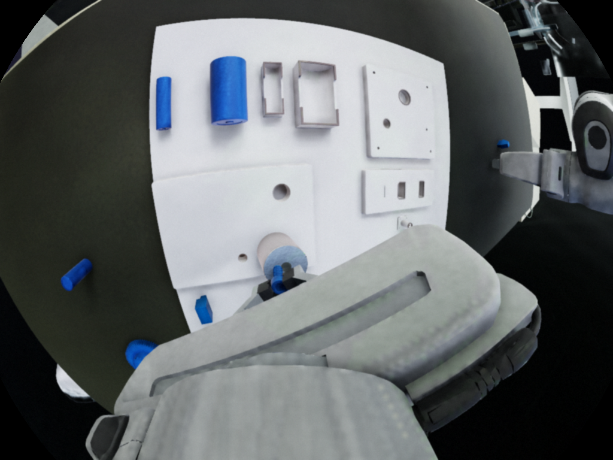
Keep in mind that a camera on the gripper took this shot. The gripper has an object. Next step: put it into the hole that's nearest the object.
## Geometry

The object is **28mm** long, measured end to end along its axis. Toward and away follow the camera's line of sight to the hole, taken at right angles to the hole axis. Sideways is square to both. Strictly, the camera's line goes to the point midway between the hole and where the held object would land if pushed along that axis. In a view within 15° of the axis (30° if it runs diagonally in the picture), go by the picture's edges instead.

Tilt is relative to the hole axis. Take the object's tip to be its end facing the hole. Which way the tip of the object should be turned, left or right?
It should be turned to the left.

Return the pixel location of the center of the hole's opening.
(286, 267)

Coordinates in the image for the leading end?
(277, 269)

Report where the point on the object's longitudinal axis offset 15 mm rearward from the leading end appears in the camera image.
(278, 278)

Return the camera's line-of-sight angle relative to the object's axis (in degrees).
29 degrees

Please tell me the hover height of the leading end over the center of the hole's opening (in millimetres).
1.1 mm

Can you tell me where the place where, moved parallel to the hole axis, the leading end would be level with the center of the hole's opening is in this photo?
(277, 268)
